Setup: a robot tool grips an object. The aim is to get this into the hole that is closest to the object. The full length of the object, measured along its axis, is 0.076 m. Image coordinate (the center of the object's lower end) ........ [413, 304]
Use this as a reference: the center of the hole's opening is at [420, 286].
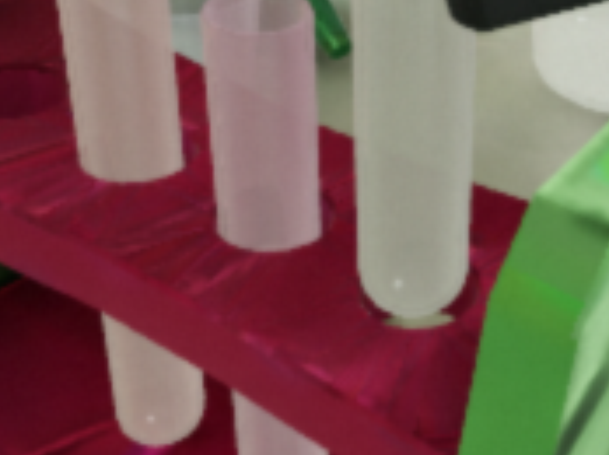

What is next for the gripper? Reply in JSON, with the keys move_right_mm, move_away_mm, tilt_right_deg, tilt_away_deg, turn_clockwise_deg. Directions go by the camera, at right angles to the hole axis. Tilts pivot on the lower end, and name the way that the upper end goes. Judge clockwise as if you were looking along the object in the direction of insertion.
{"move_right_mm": 0.6, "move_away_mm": 5.6, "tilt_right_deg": 1, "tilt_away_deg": 1, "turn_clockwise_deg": 0}

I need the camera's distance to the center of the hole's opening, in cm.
14.7 cm

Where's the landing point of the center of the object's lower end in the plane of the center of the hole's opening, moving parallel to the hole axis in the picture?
[413, 320]
